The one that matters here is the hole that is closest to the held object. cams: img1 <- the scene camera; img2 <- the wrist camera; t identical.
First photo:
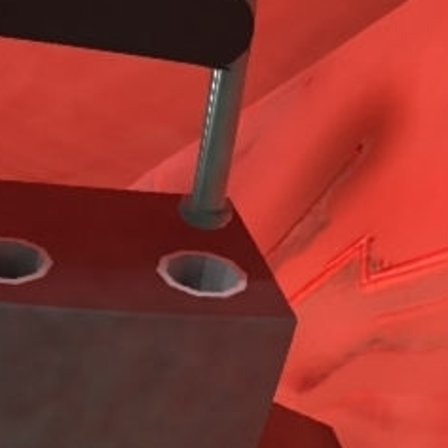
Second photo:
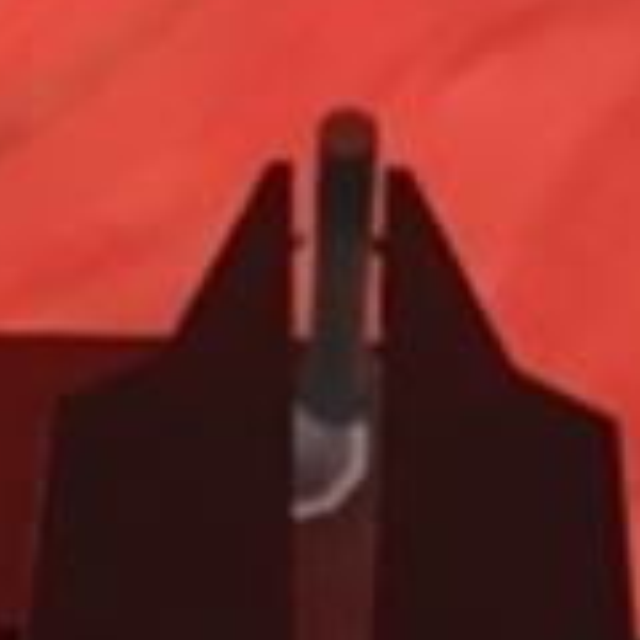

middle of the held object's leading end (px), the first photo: [203, 222]
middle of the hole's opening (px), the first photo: [202, 272]
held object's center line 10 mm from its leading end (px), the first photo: [218, 140]
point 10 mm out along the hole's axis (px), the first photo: [216, 199]
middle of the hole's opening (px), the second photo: [284, 449]
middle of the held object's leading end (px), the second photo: [335, 404]
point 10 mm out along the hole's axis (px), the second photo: [284, 364]
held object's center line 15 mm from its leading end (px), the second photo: [341, 268]
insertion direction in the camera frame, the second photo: [-0.06, 0.73, 0.68]
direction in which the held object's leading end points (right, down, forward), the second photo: [-0.07, 0.73, 0.68]
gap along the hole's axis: 8.5 mm
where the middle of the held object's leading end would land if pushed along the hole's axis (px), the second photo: [334, 475]
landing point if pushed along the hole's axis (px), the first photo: [191, 286]
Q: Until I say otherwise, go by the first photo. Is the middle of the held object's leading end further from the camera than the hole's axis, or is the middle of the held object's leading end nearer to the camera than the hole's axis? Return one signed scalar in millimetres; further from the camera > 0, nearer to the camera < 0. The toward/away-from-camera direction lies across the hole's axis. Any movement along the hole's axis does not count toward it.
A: -4.0
